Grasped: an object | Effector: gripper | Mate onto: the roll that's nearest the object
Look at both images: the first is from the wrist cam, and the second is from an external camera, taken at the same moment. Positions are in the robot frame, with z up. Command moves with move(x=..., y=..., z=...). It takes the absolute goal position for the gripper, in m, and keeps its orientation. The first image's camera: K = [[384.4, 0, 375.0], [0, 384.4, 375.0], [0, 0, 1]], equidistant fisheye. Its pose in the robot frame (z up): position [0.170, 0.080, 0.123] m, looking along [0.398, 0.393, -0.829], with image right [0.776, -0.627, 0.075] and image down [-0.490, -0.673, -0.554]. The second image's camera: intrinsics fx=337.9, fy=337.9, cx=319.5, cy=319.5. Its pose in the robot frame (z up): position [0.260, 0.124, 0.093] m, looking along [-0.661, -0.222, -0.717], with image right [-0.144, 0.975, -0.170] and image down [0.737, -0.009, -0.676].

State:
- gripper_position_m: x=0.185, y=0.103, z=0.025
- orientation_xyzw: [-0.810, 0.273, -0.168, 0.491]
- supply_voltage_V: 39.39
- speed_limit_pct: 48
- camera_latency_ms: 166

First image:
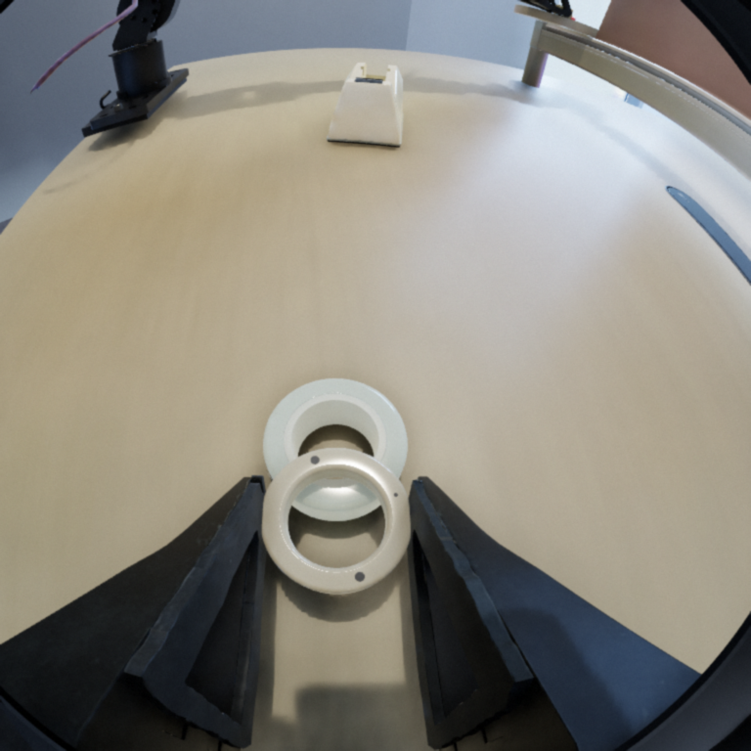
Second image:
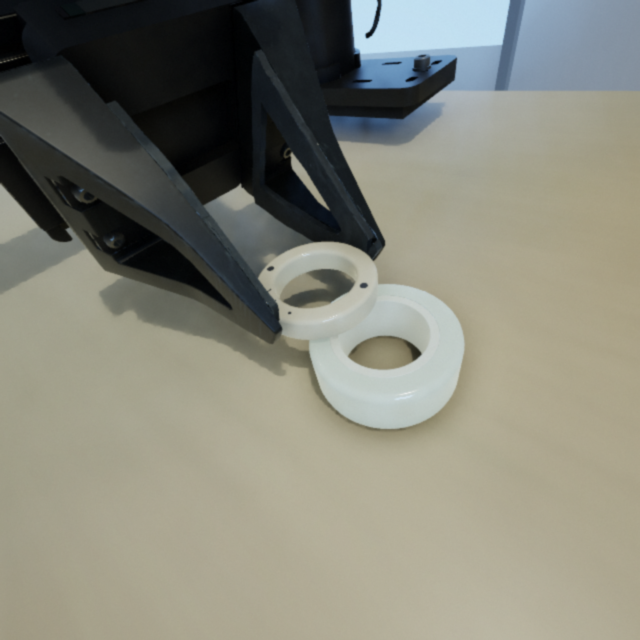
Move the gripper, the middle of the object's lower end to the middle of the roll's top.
move(x=0.200, y=0.124, z=0.024)
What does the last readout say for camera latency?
166 ms
